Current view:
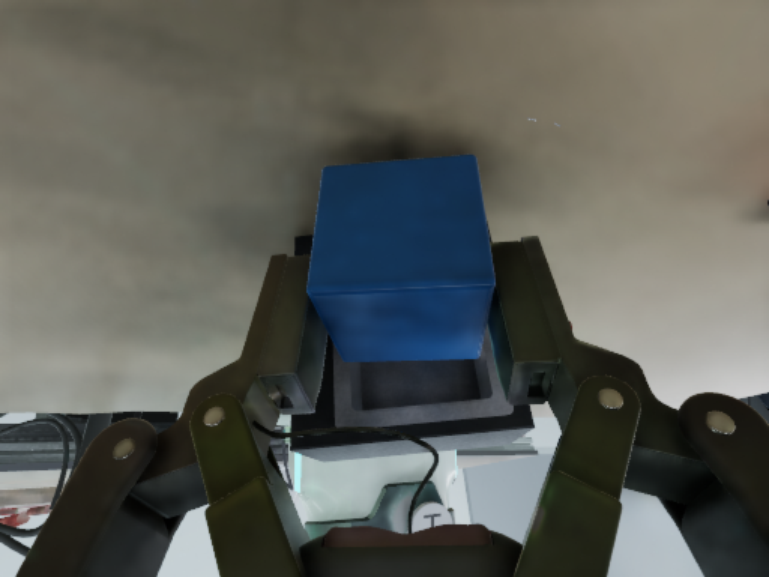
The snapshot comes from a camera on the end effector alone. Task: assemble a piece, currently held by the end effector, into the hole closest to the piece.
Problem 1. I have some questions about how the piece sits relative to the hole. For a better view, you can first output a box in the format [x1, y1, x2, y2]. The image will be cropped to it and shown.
[250, 130, 550, 430]
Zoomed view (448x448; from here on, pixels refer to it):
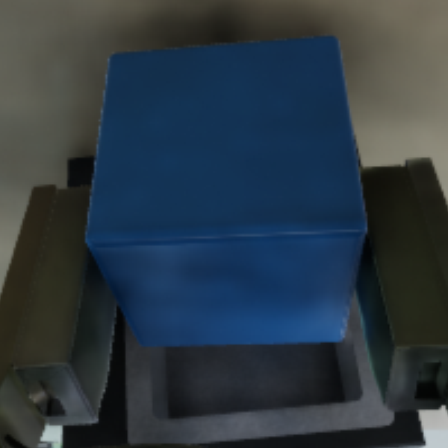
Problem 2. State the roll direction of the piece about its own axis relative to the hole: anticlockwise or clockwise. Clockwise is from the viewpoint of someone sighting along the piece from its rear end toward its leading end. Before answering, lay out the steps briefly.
Across its leading end, its midline runs from (144, 261) to (334, 253)
Matched to the hole, that would run from (144, 268) to (333, 246)
So it's rolled about 5° clockwise
So: clockwise
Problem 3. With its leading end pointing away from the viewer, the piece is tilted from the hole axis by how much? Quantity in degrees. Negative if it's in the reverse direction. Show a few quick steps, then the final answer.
Leading end at (238, 257)
30 mm back along its center line: (229, 188)
If it were straight, that would be at (232, 199)
The difference has a component of 11.6 px away from the viewer
At about 4.04 px/mm, that's 11.6 / 4.04 = 2.9 mm
Its rear end leans asin(2.9 / 30) = 6° that way, so its leading end points toward the viewer
So: -6
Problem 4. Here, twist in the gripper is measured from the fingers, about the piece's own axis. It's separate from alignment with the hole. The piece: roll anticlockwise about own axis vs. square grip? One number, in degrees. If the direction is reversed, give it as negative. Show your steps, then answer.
Across its leading end, its midline runs from (144, 261) to (334, 253)
Square in the fingers, that would run from (144, 264) to (334, 251)
So it's rolled about 2° clockwise
So: -2
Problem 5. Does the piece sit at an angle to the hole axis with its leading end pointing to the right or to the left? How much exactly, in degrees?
1° right
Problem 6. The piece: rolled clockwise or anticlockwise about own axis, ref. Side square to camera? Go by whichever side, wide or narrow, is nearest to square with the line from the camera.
clockwise
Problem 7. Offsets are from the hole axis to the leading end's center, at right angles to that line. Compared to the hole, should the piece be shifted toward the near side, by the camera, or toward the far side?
Toward the near side, 12.4 mm.
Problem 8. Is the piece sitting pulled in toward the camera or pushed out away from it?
Pushed out away from the camera, 12.4 mm.
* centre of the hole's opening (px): (245, 311)
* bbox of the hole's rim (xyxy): [144, 214, 364, 421]
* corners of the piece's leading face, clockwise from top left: (149, 186), (325, 177), (344, 344), (138, 350)
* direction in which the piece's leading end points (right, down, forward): [0.11, 0.53, 0.84]
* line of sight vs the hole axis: 20°
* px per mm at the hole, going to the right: 3.9
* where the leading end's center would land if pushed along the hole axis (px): (238, 267)
